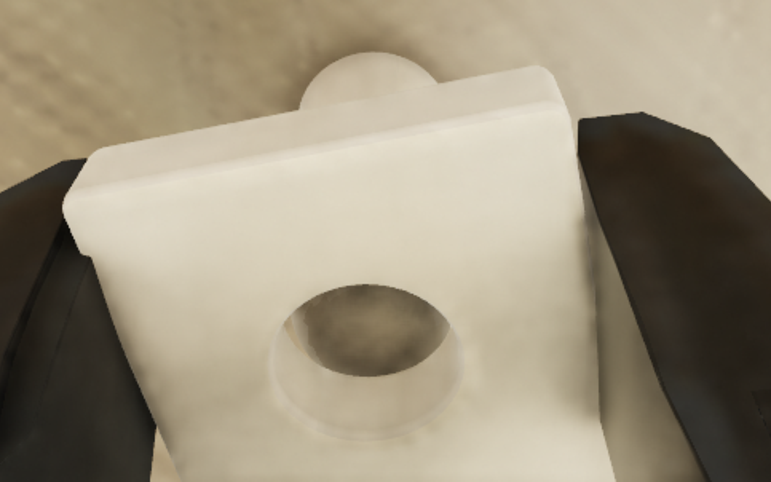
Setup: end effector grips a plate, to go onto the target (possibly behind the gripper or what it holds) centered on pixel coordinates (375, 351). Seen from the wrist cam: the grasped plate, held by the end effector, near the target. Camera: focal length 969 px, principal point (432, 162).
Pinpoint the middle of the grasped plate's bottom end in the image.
(372, 303)
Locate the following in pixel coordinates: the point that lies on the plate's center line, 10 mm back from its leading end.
(371, 366)
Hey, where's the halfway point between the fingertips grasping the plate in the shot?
(360, 235)
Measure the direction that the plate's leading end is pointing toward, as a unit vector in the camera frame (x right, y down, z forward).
[-0.05, -0.45, 0.89]
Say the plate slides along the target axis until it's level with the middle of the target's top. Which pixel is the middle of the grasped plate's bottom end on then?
(372, 280)
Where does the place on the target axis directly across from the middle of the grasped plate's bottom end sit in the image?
(376, 375)
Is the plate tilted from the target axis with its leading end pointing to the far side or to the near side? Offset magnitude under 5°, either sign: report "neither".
neither
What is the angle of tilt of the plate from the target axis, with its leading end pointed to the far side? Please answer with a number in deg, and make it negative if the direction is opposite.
0
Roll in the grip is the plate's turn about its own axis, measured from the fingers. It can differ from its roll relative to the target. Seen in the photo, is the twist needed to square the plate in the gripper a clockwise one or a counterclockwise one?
It's a clockwise twist.
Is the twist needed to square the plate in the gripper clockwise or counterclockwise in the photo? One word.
clockwise
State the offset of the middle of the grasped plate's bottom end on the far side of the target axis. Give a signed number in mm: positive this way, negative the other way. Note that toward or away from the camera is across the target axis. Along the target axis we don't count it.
-9.3
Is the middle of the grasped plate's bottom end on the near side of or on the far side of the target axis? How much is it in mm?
9.3 mm to the near side
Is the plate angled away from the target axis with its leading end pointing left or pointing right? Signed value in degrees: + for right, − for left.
+1
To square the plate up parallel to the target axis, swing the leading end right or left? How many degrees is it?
1° left
